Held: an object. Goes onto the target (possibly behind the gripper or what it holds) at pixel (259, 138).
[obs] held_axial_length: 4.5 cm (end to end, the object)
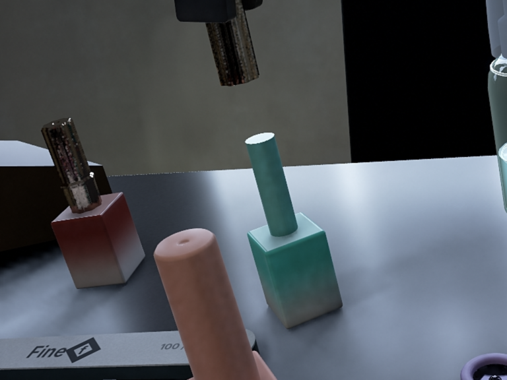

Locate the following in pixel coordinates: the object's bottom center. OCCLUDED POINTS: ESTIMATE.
[240, 79]

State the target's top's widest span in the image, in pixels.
30 px

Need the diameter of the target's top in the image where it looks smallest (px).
8 px

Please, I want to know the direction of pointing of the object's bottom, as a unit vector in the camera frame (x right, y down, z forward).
[0.22, 0.91, 0.36]

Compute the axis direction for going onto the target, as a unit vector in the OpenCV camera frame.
[0.25, 0.90, 0.35]

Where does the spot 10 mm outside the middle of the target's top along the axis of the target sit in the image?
[253, 114]

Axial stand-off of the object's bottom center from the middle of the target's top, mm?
25 mm

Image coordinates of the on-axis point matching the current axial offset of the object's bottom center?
[243, 77]

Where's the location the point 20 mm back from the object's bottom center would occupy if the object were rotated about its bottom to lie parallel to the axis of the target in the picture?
[226, 27]

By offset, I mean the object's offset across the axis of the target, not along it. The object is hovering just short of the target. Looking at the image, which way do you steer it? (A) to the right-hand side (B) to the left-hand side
A

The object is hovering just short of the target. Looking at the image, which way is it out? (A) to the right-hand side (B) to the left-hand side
B

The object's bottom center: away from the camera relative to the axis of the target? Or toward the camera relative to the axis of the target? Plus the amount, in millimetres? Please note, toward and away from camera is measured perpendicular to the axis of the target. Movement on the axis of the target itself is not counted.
Toward, 3 mm

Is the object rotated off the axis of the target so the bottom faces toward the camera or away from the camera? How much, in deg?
Away, 0.4°
